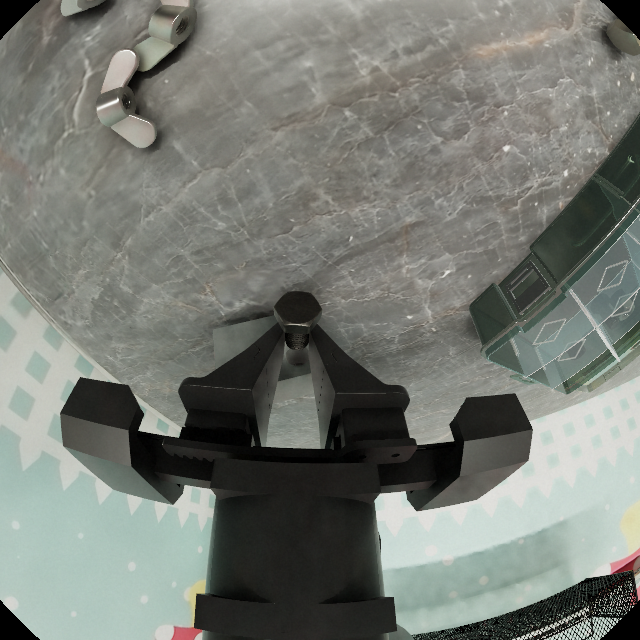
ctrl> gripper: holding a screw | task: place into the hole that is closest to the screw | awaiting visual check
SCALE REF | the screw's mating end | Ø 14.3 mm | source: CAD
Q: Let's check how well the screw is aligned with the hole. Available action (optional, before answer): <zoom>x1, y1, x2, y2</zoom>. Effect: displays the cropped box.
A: <zoom>260, 310, 370, 420</zoom>
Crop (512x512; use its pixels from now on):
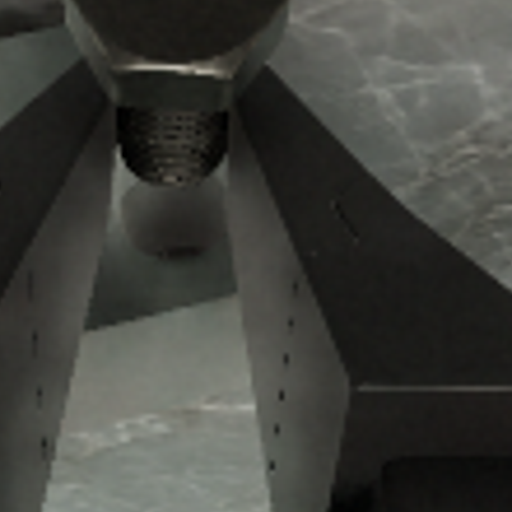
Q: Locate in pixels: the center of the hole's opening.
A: x=175, y=212
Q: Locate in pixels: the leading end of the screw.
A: x=171, y=147
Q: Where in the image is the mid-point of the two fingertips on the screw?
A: x=185, y=78
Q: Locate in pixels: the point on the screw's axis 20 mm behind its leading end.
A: x=175, y=58
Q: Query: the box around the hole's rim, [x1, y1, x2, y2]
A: [118, 166, 232, 259]
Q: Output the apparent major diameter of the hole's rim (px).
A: 115 px
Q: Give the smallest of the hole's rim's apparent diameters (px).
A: 92 px
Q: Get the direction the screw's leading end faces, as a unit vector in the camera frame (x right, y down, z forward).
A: [-0.08, 0.58, 0.81]
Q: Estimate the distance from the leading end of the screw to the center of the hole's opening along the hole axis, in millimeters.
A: 15.3 mm
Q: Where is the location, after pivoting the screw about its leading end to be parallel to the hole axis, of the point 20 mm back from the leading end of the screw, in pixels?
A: x=160, y=41
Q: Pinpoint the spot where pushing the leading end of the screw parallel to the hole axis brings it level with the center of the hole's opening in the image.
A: x=179, y=216
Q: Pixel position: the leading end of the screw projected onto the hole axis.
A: x=167, y=142
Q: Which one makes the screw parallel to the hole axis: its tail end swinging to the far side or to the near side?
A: far side
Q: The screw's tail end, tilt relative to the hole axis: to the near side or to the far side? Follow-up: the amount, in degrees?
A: near side, 8°
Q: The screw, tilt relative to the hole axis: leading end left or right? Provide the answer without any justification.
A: left
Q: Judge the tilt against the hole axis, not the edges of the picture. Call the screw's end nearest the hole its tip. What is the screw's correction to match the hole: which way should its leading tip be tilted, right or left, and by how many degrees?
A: Right, 4 degrees
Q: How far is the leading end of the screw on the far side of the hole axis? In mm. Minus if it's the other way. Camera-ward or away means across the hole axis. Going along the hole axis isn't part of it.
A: -0.9
